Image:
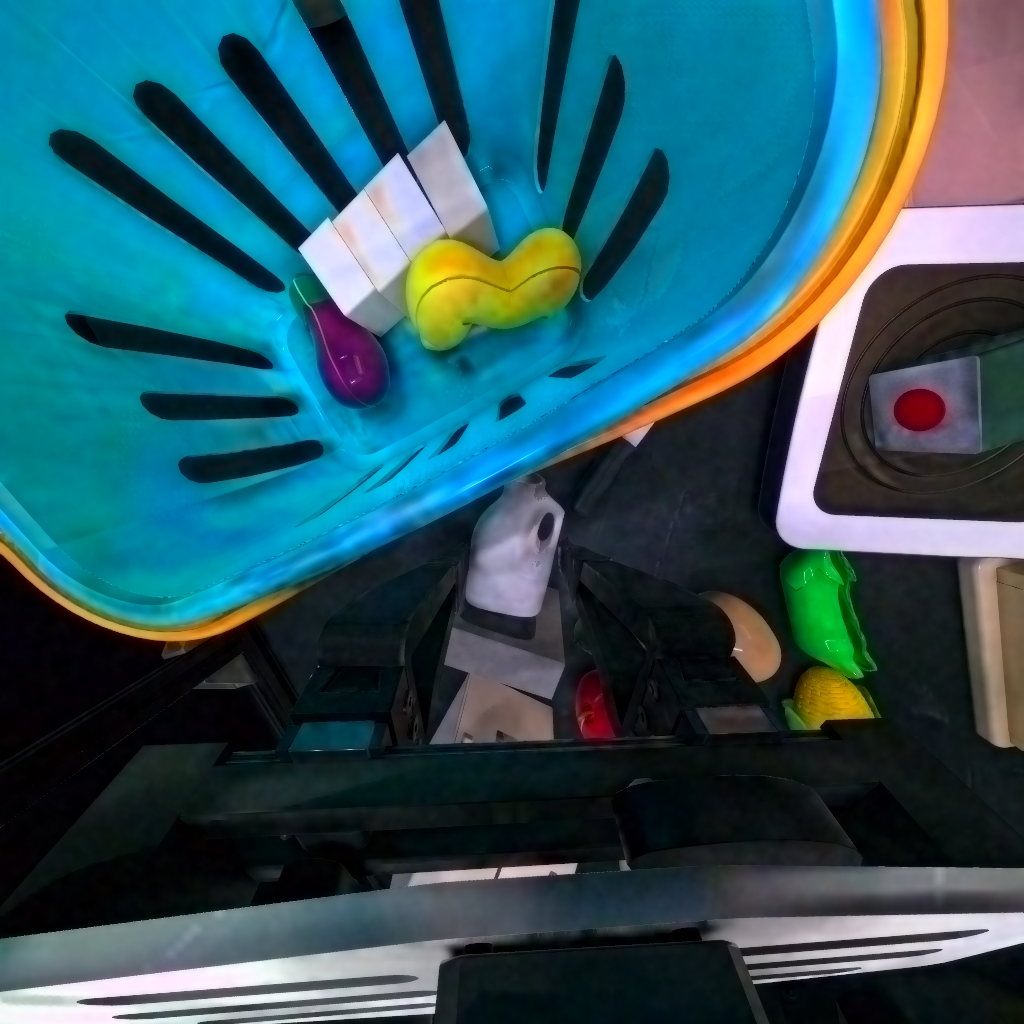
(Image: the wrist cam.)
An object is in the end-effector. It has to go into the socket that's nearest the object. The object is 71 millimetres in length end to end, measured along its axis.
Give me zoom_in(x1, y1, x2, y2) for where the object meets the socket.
zoom_in(420, 450, 640, 670)
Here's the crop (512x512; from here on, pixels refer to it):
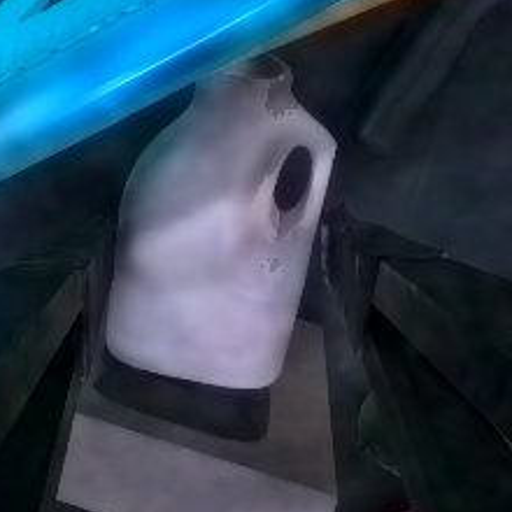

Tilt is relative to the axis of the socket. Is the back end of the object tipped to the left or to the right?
left

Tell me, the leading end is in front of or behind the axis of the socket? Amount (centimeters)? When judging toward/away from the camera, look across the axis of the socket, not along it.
0.0 cm

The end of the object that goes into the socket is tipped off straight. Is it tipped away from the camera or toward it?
away

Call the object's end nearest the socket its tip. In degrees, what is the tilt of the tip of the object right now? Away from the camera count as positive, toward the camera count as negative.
+13°

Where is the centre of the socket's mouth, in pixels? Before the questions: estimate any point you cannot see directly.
[183, 383]

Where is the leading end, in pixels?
[196, 338]

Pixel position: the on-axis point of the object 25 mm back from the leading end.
[211, 253]

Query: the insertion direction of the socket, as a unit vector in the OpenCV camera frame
[-0.28, 0.93, 0.25]

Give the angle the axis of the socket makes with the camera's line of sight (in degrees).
57

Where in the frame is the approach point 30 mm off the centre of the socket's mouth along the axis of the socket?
[218, 274]

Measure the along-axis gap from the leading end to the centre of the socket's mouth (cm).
1.3

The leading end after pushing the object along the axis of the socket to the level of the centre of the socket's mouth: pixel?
[182, 383]

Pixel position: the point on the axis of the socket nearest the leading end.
[197, 338]

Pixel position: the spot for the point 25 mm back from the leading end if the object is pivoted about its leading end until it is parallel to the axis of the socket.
[225, 244]
